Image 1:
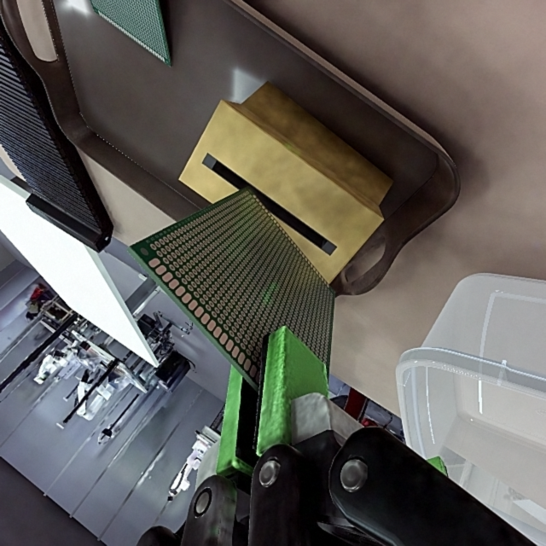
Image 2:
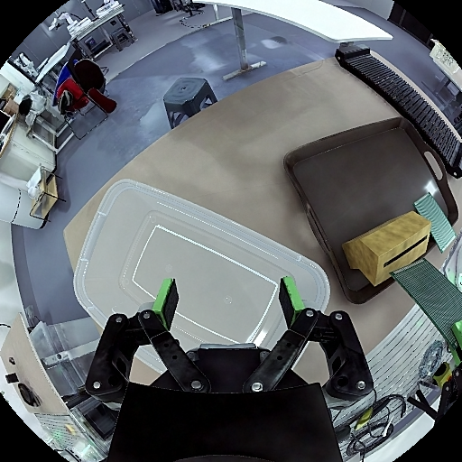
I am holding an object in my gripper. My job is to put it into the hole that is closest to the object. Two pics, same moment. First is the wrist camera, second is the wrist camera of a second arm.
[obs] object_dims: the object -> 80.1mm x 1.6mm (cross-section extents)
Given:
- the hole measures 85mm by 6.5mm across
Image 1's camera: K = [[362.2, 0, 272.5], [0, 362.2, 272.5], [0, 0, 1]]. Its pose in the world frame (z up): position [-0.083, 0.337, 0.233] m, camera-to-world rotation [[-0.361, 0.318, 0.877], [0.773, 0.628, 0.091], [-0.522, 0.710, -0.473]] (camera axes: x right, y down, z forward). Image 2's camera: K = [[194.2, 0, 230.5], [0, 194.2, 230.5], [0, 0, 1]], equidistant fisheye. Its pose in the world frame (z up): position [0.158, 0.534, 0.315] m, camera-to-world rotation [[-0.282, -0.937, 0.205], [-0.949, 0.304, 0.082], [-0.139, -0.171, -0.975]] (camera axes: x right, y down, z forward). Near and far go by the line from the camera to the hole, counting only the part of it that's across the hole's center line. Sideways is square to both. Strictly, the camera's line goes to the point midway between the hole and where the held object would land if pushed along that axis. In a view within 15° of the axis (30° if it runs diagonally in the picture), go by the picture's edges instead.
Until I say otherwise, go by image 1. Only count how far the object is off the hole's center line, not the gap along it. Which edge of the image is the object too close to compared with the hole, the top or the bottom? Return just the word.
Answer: bottom
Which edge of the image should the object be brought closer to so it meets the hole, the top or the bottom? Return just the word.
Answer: top
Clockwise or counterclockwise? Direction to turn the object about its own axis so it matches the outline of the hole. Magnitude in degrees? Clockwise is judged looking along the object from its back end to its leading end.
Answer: Counterclockwise, 15°
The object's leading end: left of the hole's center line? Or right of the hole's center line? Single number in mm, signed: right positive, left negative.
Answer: 17.4
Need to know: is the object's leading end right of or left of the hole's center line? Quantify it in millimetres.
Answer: Right, 17.4 mm
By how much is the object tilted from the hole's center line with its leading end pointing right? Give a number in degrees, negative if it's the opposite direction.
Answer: 0
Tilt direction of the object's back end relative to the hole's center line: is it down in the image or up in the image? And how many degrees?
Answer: Up, 1°
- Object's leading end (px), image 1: [291, 241]
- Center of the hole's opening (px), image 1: [270, 205]
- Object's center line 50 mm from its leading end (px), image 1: [276, 271]
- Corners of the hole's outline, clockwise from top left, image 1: [216, 160], [327, 240], [321, 248], [211, 169]
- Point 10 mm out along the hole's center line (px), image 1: [266, 208]
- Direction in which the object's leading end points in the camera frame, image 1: [0.19, -0.35, 0.92]
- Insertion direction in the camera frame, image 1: [0.19, -0.36, 0.91]
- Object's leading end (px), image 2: [408, 265]
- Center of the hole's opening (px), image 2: [407, 250]
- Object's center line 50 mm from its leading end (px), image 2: [433, 289]
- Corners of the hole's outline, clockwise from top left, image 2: [387, 261], [424, 236], [424, 240], [387, 265]
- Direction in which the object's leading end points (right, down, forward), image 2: [-0.08, -0.45, 0.89]
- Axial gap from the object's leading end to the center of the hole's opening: 22.8 mm
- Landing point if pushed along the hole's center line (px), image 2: [397, 255]
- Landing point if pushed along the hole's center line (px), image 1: [296, 231]
